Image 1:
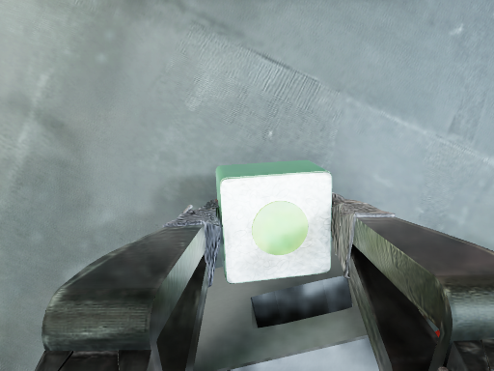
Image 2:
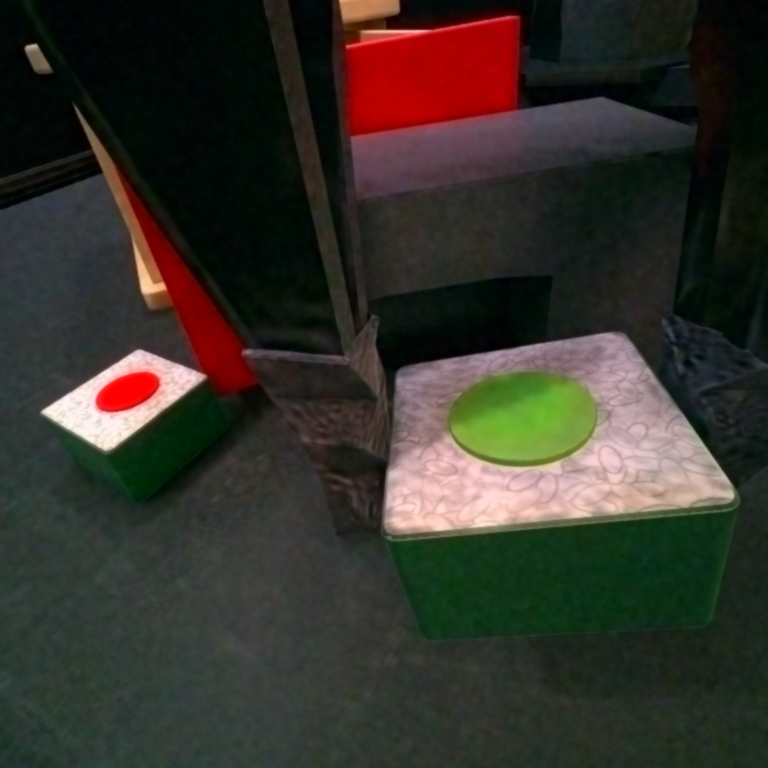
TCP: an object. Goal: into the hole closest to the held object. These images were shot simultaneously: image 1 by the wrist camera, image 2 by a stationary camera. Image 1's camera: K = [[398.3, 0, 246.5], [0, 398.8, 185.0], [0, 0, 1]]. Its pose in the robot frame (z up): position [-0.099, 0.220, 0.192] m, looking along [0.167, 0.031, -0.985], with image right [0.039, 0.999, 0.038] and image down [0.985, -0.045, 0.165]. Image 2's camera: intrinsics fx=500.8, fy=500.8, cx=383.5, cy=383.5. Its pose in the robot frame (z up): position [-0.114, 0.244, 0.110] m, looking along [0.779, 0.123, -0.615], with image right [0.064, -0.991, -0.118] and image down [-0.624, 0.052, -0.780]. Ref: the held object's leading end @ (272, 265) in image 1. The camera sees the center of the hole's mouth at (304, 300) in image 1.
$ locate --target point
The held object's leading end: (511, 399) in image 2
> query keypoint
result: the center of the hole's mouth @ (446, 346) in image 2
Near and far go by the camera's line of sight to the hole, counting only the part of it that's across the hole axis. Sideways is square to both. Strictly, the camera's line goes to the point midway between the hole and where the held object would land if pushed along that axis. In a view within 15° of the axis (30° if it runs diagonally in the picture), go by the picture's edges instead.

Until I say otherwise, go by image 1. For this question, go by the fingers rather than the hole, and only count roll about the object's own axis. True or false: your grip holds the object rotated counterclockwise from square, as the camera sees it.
True

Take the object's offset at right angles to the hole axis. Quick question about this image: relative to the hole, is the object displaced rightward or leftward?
It's displaced leftward.

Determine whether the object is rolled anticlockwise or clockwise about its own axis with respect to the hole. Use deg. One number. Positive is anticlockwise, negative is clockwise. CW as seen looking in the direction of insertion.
6

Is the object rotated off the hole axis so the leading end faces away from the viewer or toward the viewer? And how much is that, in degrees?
4 degrees away

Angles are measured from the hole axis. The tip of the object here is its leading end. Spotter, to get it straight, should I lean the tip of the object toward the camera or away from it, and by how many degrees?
Toward the camera, 4°

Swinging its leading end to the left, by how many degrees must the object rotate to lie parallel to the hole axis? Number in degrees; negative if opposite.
-10

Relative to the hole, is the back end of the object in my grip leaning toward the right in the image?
Yes

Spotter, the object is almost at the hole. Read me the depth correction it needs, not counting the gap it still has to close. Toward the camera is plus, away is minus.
+3.1 mm

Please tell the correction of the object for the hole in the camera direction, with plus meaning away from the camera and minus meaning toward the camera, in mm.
-3.1 mm

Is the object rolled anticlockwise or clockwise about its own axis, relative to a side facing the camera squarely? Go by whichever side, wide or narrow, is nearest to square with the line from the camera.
anticlockwise
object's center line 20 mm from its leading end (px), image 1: (271, 214)
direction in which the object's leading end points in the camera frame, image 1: [0.04, 0.97, 0.25]
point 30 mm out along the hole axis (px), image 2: (489, 456)
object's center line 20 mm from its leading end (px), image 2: (531, 480)
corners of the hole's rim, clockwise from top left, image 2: (331, 305), (553, 268), (542, 381), (354, 413)
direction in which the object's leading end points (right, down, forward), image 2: [0.07, -0.56, 0.83]
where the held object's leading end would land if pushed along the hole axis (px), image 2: (488, 354)
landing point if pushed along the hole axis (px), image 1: (280, 300)
